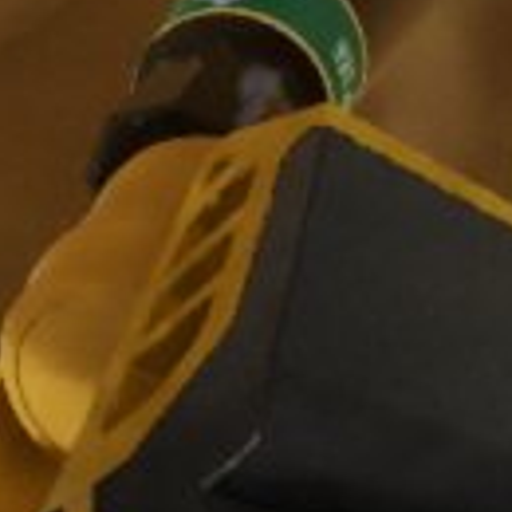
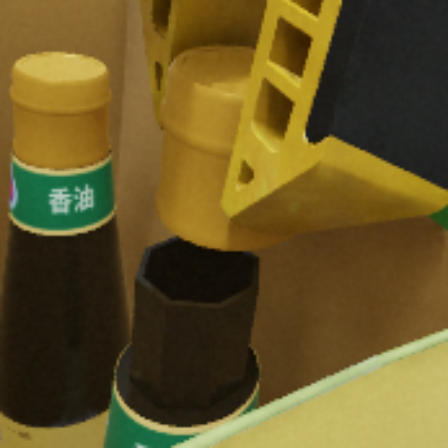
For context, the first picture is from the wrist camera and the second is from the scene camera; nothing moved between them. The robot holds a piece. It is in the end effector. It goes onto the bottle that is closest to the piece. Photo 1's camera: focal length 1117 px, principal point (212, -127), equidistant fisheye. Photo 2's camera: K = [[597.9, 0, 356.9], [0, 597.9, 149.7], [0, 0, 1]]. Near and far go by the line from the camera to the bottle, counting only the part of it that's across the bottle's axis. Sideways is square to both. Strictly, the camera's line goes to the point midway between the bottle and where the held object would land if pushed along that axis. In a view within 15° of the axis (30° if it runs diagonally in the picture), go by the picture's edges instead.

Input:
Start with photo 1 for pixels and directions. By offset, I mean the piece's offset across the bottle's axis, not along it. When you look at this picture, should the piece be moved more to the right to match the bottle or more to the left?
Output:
left
